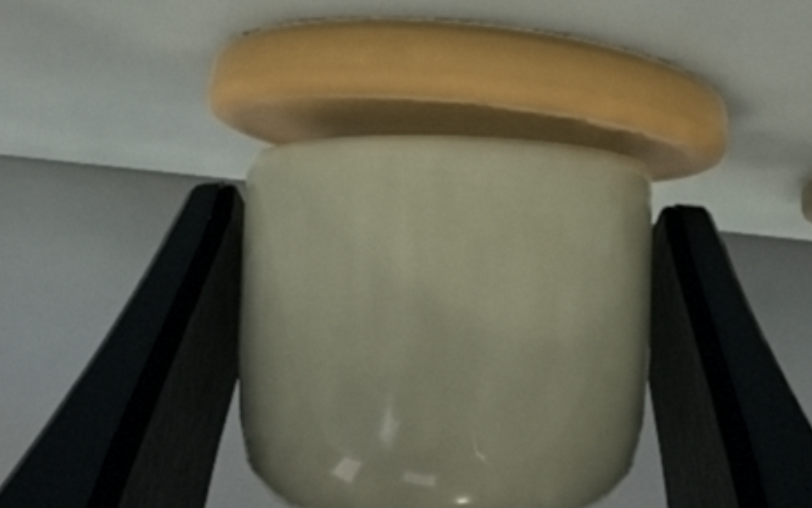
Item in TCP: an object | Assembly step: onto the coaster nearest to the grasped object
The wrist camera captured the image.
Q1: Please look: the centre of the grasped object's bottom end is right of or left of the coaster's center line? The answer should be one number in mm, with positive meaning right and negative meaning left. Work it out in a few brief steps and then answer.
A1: Leading end at (452, 167), coaster at (465, 142)
Gap along the axis ≈ 4.3 mm
Pushed straight on, it lands at (455, 137)
Its miss has a component of 11.0 px left
Scale that way ≈ 6.88 px/mm
Offset = 11.0 / 6.88 = 1.6 mm
=> -1.6
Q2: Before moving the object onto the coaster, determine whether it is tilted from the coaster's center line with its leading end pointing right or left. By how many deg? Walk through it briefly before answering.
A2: Leading end at (452, 167)
30 mm back along its center line: (442, 398)
If it were straight, that would be at (427, 397)
The difference has a component of 14.9 px right
At about 7.66 px/mm, that's 14.9 / 7.66 = 1.9 mm
Its back end leans asin(1.9 / 30) = 4° that way, so its leading end points left
=> 4 degrees left
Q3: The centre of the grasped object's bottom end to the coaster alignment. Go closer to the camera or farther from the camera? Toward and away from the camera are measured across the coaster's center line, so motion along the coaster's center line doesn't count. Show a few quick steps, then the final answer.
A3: Leading end at (452, 167), coaster at (465, 142)
Gap along the axis ≈ 4.3 mm
Pushed straight on, it lands at (455, 137)
Its miss has a component of 3.7 px closer to the camera
Scale that way ≈ 1.15 px/mm
Offset = 3.7 / 1.15 = 3.2 mm
=> Farther
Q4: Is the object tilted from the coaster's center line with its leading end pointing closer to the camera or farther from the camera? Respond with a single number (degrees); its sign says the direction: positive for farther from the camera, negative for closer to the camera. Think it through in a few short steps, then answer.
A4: If it were straight, the object would be seen about 82° from end-on
It's seen about 83° from end-on
Its back end leans 83 - 82 = 1° farther from the camera, so its leading end points closer to the camera
=> -1
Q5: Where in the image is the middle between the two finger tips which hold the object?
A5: (450, 225)
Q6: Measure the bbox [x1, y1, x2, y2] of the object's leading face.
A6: [250, 132, 651, 188]
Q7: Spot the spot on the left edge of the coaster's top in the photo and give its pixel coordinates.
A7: (213, 116)
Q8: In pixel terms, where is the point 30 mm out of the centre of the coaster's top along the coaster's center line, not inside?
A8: (443, 360)
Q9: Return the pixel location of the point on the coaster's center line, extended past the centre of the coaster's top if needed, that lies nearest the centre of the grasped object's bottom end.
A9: (462, 171)
